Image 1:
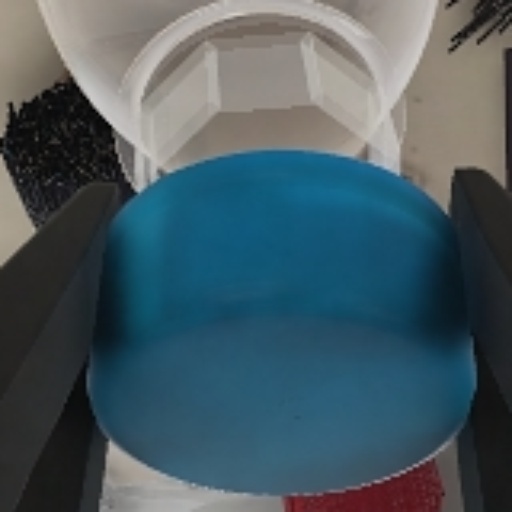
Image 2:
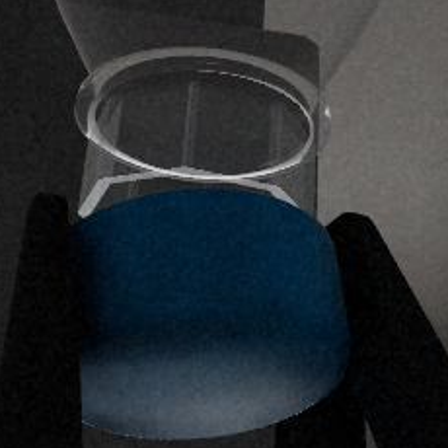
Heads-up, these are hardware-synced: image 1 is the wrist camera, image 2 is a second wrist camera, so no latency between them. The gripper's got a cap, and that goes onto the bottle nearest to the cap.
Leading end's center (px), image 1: x=281, y=261
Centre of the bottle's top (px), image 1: x=270, y=206
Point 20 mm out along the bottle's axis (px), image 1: x=290, y=370
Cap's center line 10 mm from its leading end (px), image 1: x=281, y=364
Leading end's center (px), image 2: x=188, y=271
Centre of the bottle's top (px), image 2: x=194, y=219
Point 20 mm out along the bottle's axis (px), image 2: x=179, y=387
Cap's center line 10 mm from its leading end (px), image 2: x=195, y=350
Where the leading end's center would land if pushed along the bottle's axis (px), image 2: x=193, y=216
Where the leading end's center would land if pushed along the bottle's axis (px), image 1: x=275, y=211

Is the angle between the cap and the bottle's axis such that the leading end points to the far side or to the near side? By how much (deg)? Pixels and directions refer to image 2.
11° to the far side

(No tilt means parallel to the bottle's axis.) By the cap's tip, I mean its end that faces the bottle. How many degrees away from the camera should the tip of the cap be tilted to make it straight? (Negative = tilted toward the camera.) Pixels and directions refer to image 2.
-11°

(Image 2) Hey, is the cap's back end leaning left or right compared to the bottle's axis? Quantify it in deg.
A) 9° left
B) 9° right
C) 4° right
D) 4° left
B

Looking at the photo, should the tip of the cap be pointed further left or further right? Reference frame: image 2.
It should be pointed further right.

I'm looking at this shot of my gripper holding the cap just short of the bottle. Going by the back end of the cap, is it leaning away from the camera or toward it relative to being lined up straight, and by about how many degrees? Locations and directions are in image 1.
Away from the camera, 13°

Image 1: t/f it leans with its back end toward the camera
false

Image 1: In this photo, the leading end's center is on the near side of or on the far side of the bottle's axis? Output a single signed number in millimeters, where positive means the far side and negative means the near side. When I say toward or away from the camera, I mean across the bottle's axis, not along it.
0.7

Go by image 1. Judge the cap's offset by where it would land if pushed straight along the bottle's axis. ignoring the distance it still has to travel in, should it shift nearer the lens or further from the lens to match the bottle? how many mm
nearer the lens, 0.7 mm
